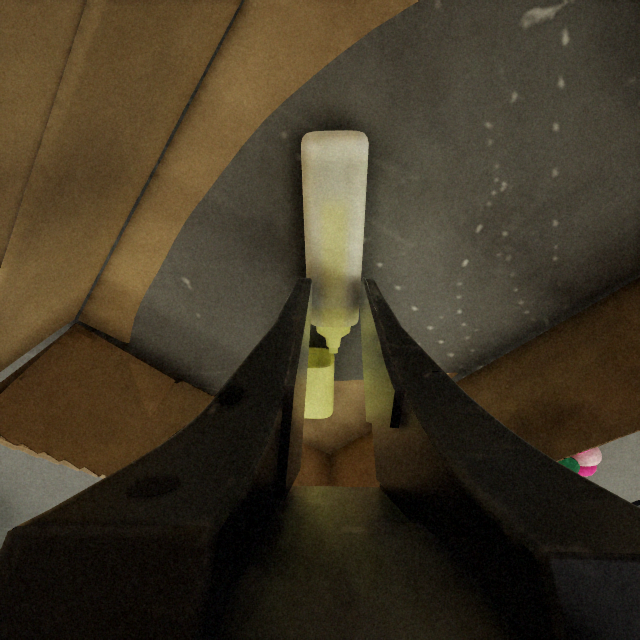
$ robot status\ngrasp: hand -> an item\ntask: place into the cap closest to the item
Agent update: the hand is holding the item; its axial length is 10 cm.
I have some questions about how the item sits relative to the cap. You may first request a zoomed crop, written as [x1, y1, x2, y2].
[260, 250, 420, 410]
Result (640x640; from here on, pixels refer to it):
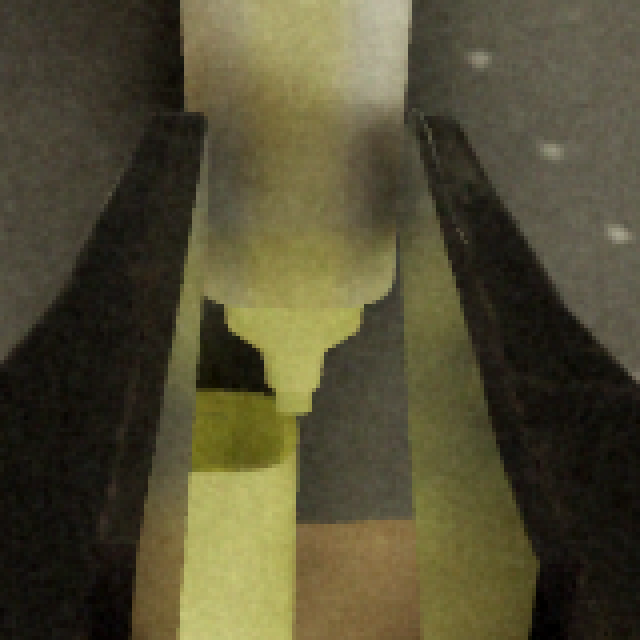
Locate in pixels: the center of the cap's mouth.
[206, 429]
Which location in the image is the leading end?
[292, 410]
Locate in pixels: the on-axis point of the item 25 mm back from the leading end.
[293, 255]
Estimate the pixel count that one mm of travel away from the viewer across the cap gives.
5.2
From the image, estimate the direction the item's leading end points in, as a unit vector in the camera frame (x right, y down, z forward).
[0.02, 0.79, 0.61]
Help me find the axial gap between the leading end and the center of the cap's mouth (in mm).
1.8
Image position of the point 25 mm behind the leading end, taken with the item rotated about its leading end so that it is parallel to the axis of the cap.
[293, 252]
